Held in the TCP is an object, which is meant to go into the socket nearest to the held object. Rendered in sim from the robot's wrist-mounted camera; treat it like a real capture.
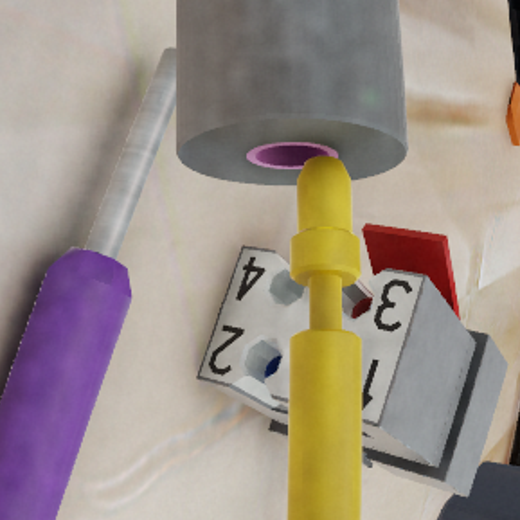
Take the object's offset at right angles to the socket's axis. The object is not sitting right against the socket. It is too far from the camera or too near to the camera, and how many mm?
Too near to the camera, by 3 mm.
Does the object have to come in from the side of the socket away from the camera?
No
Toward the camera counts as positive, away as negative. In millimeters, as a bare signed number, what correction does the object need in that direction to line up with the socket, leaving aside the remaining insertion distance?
-3
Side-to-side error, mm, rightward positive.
4 mm
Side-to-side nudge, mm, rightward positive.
-4 mm
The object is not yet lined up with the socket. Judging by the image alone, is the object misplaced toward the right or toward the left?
Toward the right
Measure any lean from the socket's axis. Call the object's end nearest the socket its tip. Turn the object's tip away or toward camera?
toward
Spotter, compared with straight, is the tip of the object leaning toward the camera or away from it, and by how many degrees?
Away from the camera, 9°
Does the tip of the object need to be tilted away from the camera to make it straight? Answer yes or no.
no
